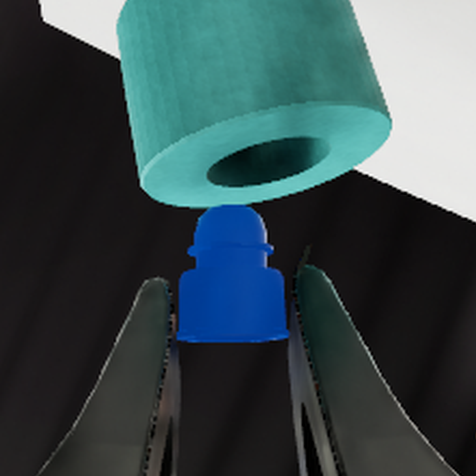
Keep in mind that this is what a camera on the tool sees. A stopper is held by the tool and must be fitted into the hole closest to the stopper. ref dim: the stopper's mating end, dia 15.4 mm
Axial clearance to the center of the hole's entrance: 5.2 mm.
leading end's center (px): [230, 209]
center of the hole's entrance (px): [269, 163]
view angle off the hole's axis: 71°
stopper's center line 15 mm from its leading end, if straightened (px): [251, 303]
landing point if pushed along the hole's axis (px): [223, 178]
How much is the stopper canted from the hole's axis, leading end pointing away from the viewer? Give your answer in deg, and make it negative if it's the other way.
-1
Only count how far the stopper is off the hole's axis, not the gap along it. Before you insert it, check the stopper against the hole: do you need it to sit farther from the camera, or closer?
Closer
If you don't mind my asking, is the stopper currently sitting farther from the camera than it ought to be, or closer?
farther
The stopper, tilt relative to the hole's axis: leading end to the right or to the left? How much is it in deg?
11° right
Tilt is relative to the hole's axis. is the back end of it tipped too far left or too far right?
left
